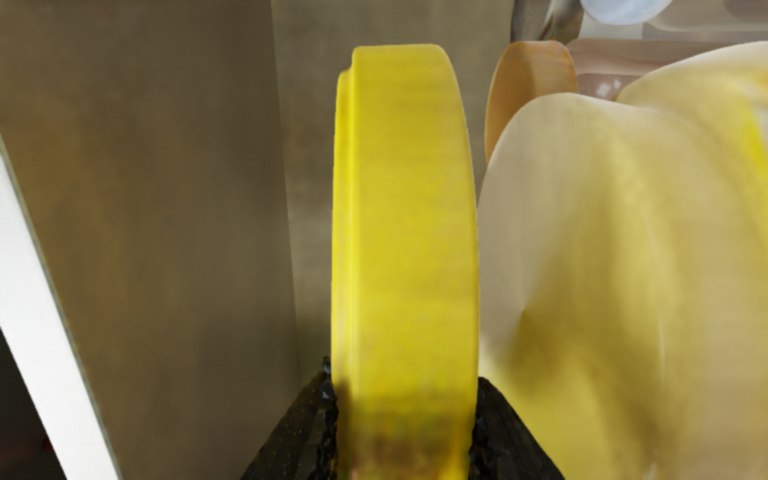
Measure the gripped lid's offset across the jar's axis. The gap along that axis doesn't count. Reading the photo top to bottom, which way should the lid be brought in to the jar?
Toward the bottom
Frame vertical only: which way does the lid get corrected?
Toward the bottom
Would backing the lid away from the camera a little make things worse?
Yes
